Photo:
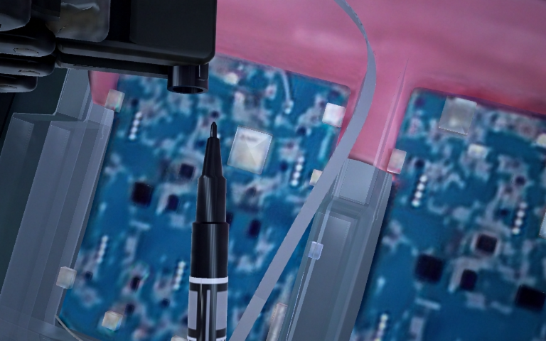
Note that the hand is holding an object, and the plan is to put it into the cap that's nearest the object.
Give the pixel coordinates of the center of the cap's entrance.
(187, 89)
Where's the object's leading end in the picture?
(214, 121)
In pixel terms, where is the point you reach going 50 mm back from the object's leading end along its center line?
(207, 315)
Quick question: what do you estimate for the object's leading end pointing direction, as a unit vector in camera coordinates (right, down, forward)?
[0.03, -1.00, 0.07]
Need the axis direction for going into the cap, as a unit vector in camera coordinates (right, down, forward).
[0.03, -1.00, 0.08]
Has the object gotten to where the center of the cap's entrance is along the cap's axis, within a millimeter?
No
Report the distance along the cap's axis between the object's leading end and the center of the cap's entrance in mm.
9 mm
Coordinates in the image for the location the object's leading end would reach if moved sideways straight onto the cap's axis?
(186, 122)
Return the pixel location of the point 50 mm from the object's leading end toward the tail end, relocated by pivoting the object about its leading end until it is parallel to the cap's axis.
(205, 315)
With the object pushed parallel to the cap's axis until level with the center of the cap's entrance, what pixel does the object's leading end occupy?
(215, 88)
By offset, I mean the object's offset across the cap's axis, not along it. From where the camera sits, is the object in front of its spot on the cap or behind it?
in front
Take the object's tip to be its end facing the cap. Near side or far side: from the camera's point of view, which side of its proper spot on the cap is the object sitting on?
Near side
